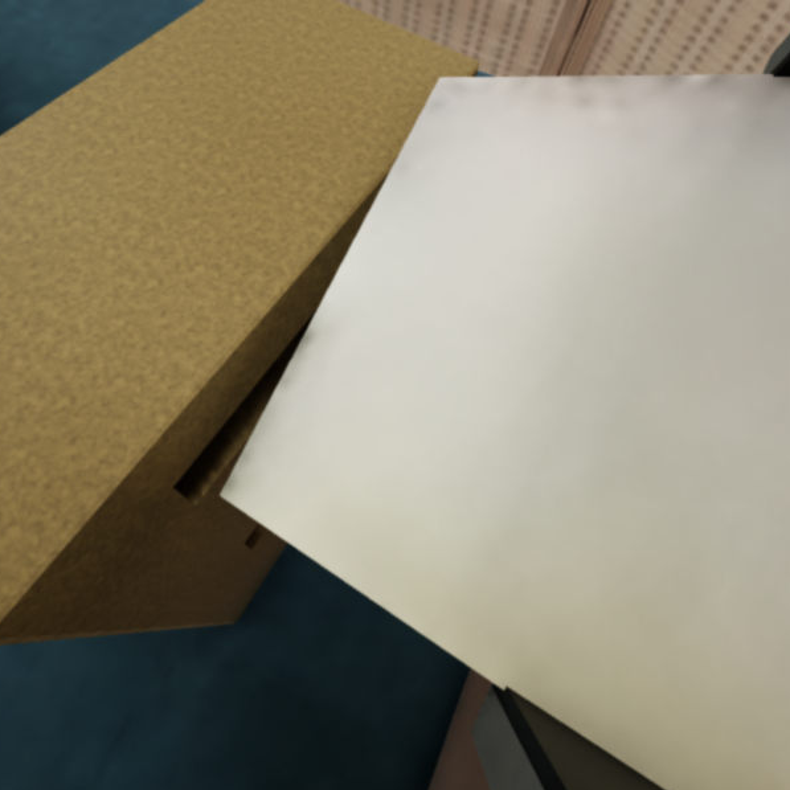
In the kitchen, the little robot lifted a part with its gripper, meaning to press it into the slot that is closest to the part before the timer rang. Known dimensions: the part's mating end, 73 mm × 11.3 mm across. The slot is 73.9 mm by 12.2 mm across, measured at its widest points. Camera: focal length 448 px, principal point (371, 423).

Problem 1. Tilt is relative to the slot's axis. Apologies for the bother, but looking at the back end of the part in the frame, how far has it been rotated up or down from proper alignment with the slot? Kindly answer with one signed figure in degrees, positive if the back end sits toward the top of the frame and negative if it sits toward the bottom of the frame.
+9°
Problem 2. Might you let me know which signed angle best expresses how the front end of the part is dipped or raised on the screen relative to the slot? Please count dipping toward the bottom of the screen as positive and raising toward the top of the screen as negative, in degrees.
+9°
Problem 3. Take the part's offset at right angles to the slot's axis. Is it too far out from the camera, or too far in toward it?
Too far in toward the camera, 13.3 mm.
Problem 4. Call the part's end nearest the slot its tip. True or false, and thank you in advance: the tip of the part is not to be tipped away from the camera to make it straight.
True
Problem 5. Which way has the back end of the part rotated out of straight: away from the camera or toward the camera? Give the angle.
Toward the camera, 18°
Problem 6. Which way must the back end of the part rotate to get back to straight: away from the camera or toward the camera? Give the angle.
Away from the camera, 18°
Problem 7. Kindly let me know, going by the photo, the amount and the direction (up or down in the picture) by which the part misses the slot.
Up, 9.4 mm
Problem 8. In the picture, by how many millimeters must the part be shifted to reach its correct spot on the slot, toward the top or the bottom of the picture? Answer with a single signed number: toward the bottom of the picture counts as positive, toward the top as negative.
+9.4 mm
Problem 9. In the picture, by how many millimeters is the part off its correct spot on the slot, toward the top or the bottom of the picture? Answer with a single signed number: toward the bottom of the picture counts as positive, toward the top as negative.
-9.4 mm
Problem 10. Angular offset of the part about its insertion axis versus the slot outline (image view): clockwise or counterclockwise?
counterclockwise
